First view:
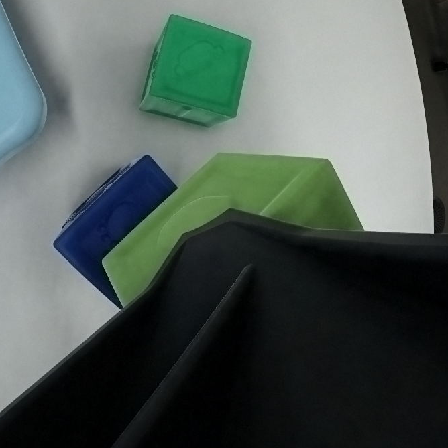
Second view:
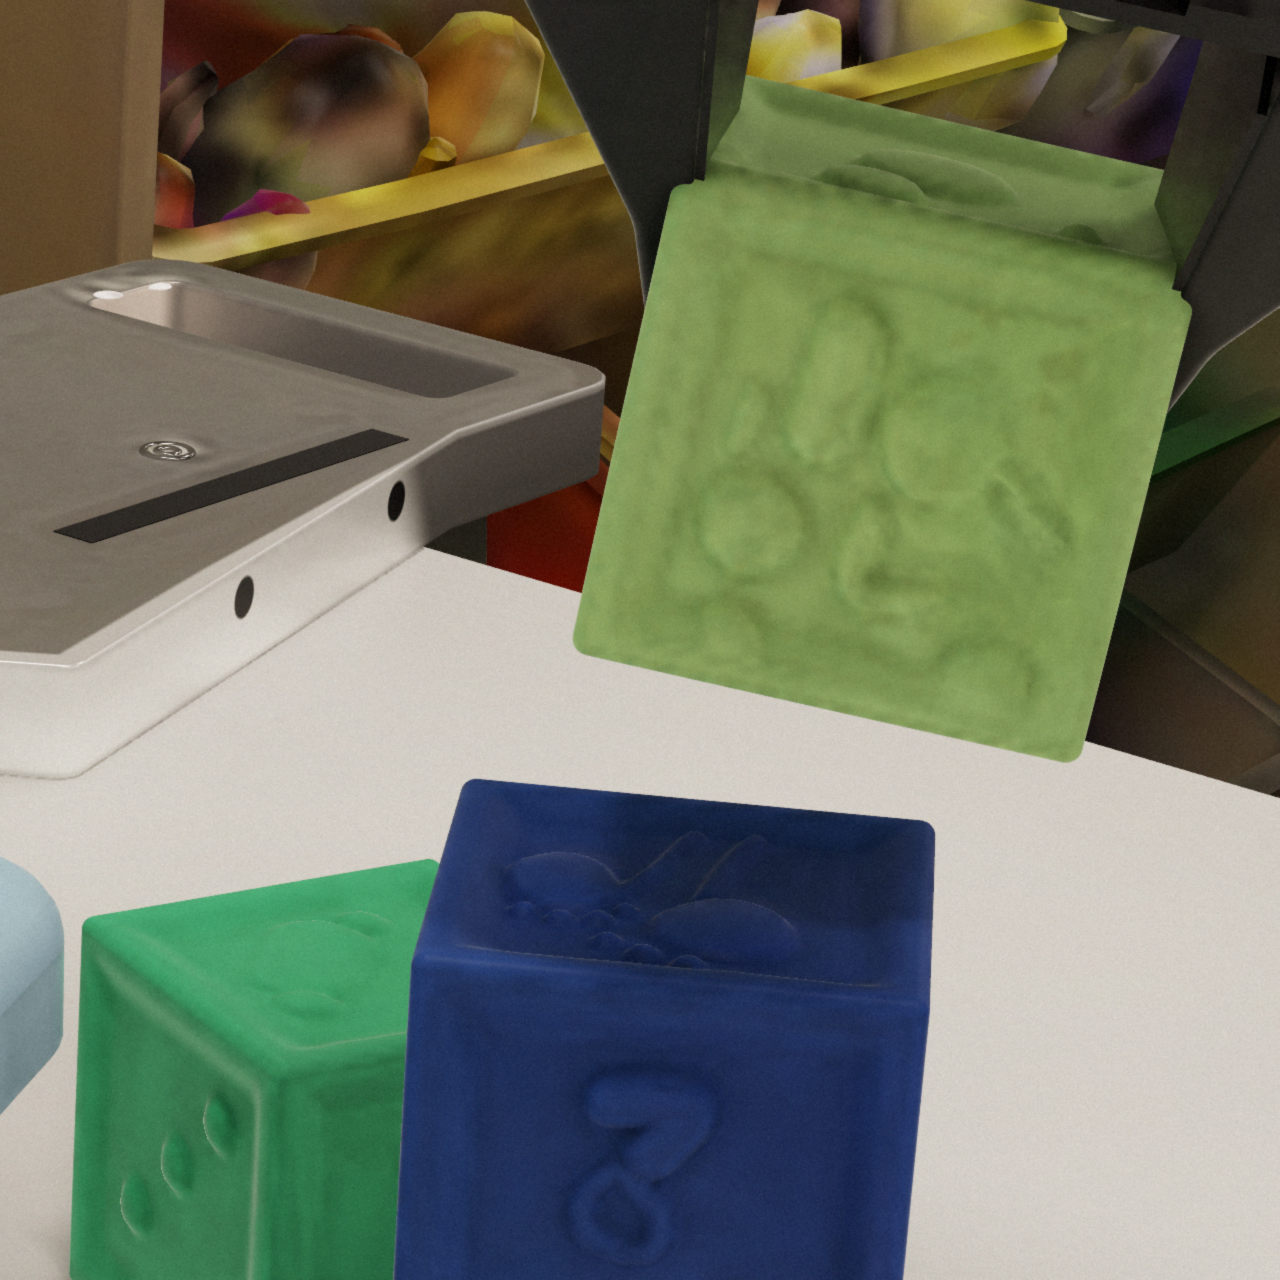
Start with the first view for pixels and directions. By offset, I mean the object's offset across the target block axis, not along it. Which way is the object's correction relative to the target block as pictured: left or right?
Left

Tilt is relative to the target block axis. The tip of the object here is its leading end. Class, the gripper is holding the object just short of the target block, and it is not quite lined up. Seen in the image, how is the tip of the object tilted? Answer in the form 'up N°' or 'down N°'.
up 4°

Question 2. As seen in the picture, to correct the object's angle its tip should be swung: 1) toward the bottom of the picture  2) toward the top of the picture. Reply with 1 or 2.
1

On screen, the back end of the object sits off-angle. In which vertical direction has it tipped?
Down

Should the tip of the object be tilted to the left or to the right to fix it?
The tip should be tilted to the right.

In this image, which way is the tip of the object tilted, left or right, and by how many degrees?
Left, 7 degrees

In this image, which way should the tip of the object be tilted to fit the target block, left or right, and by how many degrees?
Right, 7 degrees
